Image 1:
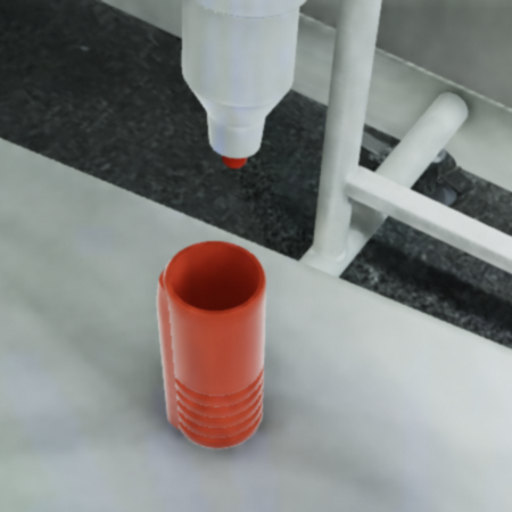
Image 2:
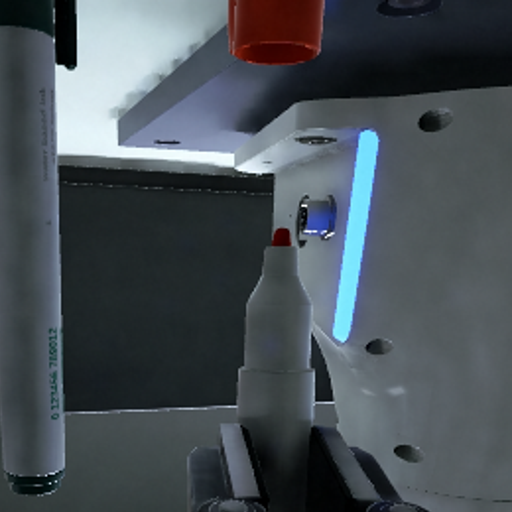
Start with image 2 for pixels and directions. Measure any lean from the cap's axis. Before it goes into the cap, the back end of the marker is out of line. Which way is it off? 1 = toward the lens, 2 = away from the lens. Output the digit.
1

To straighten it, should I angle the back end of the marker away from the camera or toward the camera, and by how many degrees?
Away from the camera, 4 degrees

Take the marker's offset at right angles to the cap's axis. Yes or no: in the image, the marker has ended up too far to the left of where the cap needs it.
No

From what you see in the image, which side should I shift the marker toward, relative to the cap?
The left

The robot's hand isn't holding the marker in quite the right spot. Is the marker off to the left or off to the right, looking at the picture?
It's off to the right.

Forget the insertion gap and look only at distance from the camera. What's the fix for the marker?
Move it toward the camera.

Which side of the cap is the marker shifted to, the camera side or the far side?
The far side, 5 mm.

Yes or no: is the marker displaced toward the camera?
No
